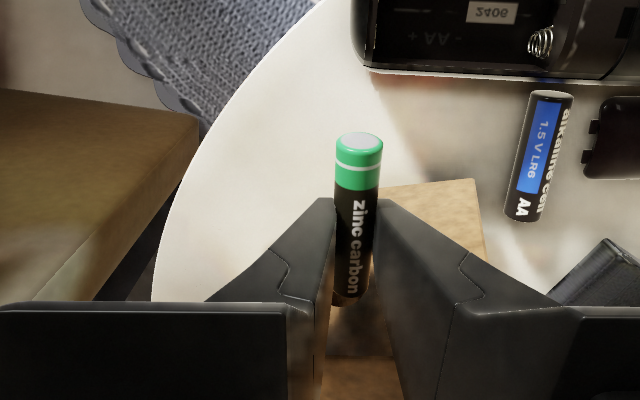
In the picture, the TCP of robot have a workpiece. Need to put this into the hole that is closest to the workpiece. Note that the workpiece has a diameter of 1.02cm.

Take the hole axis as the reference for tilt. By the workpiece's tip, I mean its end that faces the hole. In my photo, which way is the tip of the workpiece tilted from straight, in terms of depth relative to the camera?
Away from the camera
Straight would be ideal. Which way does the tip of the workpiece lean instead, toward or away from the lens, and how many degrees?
Away from the lens, 9°
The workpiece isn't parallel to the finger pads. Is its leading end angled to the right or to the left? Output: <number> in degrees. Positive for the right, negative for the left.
0
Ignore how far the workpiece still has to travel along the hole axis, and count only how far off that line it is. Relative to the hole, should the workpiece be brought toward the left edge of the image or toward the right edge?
It should be brought toward the left edge.
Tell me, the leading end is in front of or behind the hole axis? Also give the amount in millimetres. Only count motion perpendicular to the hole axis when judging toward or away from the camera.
2.3 mm in front
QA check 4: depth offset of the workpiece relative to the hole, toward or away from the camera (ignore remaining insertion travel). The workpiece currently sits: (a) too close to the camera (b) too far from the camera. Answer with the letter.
a
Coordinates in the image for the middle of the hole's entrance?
(344, 293)
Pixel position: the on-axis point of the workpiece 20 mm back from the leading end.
(353, 229)
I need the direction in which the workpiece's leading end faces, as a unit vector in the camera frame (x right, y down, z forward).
[-0.02, 0.83, 0.55]
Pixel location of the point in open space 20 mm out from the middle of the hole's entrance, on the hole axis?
(328, 233)
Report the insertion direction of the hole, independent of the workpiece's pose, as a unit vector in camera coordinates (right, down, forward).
[0.23, 0.87, 0.43]
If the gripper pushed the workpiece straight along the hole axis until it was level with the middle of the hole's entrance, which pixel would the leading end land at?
(351, 296)
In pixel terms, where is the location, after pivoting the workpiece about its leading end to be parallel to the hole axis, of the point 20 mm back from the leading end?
(333, 226)
